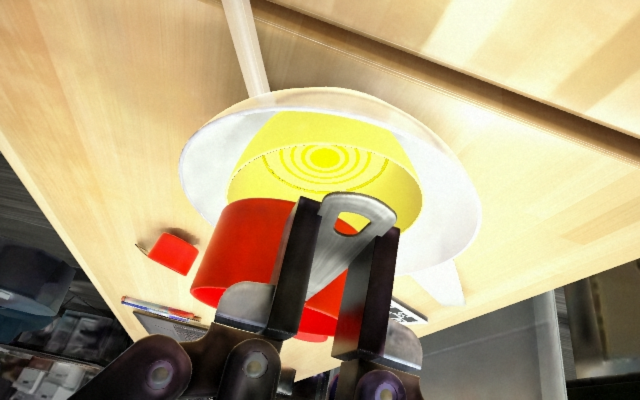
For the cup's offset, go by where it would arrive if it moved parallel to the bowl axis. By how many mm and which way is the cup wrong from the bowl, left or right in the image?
15 mm left
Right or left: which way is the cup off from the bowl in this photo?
It's off to the left.
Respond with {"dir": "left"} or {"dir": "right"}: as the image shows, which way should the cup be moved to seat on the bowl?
{"dir": "right"}
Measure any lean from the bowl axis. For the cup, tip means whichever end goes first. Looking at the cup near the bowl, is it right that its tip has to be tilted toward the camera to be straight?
No
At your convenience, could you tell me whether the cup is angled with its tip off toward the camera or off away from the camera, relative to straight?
Toward
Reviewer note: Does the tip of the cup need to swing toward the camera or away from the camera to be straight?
The tip needs to swing 6° away from the camera.
